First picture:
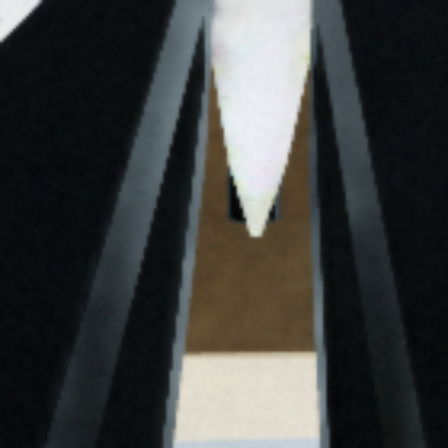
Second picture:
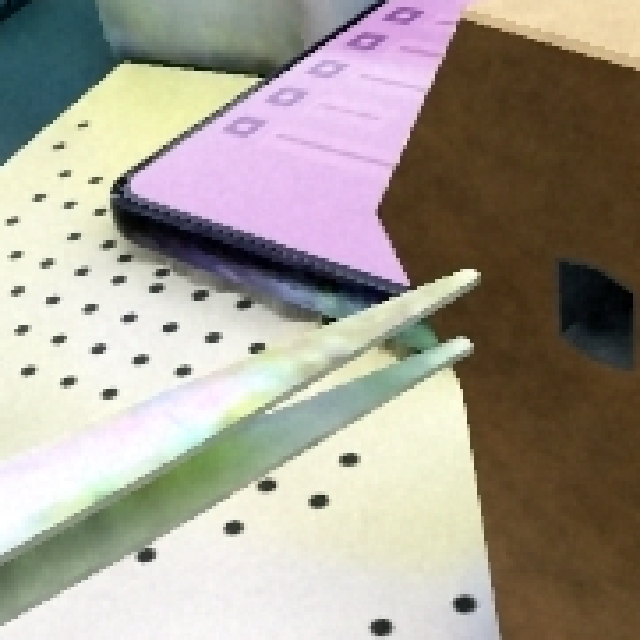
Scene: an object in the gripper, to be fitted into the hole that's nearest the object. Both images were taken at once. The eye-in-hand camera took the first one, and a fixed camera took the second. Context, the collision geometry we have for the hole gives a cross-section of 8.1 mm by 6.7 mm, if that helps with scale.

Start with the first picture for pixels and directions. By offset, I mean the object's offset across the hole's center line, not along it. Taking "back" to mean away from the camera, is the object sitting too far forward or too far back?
too far forward

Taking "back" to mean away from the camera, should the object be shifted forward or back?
back

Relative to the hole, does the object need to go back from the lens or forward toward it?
Back from the lens, 7.6 mm.

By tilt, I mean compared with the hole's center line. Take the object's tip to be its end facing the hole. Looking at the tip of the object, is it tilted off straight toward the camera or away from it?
Away

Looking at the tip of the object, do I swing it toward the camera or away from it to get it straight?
Toward

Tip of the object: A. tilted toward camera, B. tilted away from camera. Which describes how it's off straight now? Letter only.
B
